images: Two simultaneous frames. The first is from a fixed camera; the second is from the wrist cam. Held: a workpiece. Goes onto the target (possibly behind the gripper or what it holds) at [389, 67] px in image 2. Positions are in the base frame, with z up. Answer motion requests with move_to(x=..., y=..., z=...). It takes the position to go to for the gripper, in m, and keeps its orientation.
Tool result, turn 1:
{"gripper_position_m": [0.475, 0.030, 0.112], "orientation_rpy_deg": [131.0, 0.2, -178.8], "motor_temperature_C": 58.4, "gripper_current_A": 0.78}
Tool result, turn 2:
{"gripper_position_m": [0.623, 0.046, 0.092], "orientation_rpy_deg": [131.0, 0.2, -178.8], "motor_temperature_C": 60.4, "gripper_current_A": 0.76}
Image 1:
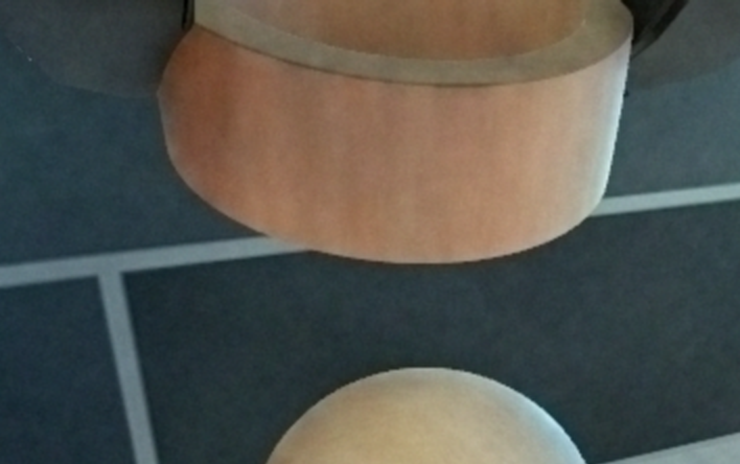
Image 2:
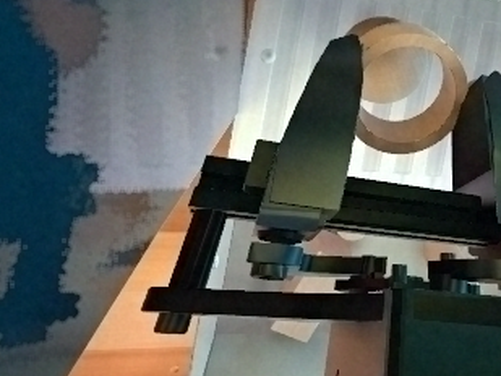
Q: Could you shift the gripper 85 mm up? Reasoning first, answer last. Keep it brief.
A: Now at [0.623, 0.046, 0.092]
Move by [0.000, 0.000, 0.085]
x: 0.623 + 0.000 = 0.623
y: 0.046 + 0.000 = 0.046
z: 0.092 + 0.085 = 0.177
Final answer: move_to(x=0.623, y=0.046, z=0.177)
